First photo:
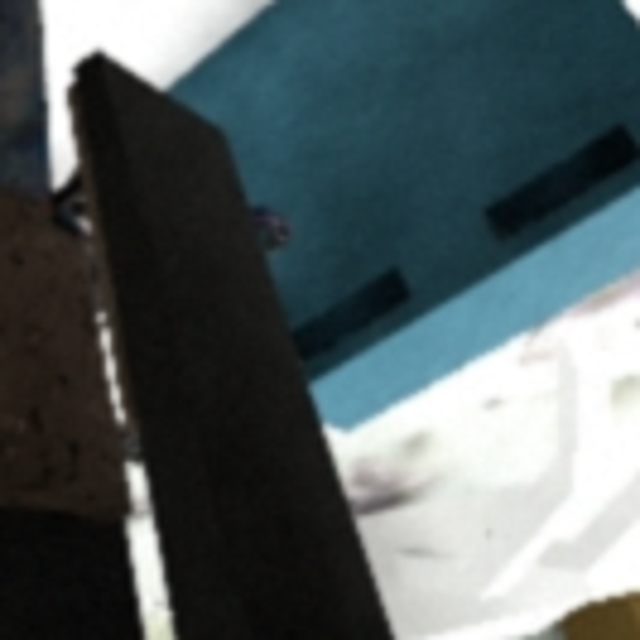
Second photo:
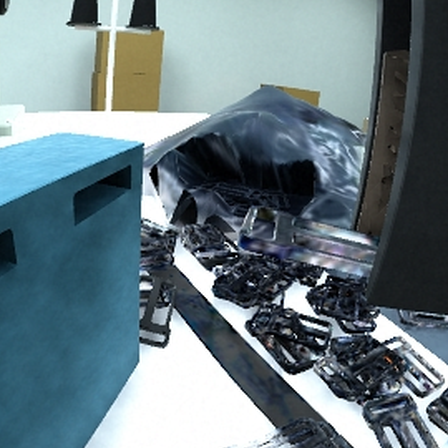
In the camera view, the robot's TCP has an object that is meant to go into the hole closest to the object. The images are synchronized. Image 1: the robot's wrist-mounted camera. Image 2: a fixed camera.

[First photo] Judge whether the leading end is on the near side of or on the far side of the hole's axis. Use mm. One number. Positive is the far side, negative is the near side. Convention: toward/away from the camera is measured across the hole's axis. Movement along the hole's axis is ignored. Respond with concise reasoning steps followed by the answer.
The first photo: leading end at (244, 264), hole at (344, 318)
The second photo: leading end at (244, 222), hole at (106, 191)
Let g be the gap along the axis, d the offset away from the first photo's camera, and s the offset downward in the first photo
s ≈ -1.2 mm
In the first photo it looks 17.9 mm out along the axis: 0.56 g + 0.83 d = 17.9
In the second photo it looks 28.1 mm out along the axis: 0.88 g + 0.41 d + 0.23 s = 28.1
Solving: g = 32.4 mm, d = -0.3 mm
Answer: -0.3

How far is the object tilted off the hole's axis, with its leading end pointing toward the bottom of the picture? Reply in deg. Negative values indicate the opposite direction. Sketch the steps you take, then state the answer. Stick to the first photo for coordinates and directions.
Leading end at (244, 264)
10 mm back along its center line: (204, 243)
If it were straight, that would be at (206, 247)
The difference has a component of 2.5 px toward the top of the picture
At about 6.54 px/mm, that's 2.5 / 6.54 = 0.4 mm
Its rear end leans asin(0.4 / 10) = 2° that way, so its leading end points toward the bottom of the picture
Answer: 2

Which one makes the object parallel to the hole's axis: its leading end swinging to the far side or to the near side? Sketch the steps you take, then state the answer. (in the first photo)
Leading end at (244, 264)
10 mm back along its center line: (204, 243)
If it were straight, that would be at (206, 247)
The difference has a component of 3.1 px to the far side
At about 4.8 px/mm, that's 3.1 / 4.8 = 0.6 mm
Its rear end leans asin(0.6 / 10) = 3° that way, so its leading end points to the near side
Answer: far side

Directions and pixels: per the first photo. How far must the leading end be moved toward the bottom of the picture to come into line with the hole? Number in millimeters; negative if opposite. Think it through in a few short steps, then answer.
Leading end at (244, 264), hole at (344, 318)
Gap along the axis ≈ 32.1 mm
Pushed straight in, it lands at (347, 312)
Its miss has a component of 6.4 px toward the top of the picture
Scale that way ≈ 5.46 px/mm
Offset = 6.4 / 5.46 = 1.2 mm
Answer: 1.2

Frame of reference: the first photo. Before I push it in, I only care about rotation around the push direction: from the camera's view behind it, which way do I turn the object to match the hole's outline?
Counterclockwise

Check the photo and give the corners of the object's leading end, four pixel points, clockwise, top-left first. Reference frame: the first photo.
(194, 288), (295, 226), (298, 239), (196, 301)

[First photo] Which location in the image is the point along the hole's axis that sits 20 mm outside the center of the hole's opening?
(283, 290)

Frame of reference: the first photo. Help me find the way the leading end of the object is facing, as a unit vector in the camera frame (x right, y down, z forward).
[0.65, 0.33, 0.69]

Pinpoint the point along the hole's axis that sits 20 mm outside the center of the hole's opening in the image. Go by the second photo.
(189, 207)

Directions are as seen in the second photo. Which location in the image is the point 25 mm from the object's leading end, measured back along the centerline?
(360, 250)

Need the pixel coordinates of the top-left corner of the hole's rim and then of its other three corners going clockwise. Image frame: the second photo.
(73, 194), (131, 163), (131, 189), (74, 226)

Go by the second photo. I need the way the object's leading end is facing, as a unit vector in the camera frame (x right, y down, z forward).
[-0.95, -0.23, 0.22]

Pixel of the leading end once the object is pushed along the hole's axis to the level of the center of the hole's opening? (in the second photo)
(104, 195)

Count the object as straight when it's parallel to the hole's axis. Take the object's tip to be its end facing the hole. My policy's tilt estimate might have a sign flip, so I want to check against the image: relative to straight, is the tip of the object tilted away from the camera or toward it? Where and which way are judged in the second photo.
The tip is tilted toward the camera.

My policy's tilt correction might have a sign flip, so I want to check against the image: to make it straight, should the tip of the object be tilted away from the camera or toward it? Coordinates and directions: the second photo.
The tip should be tilted away from the camera.
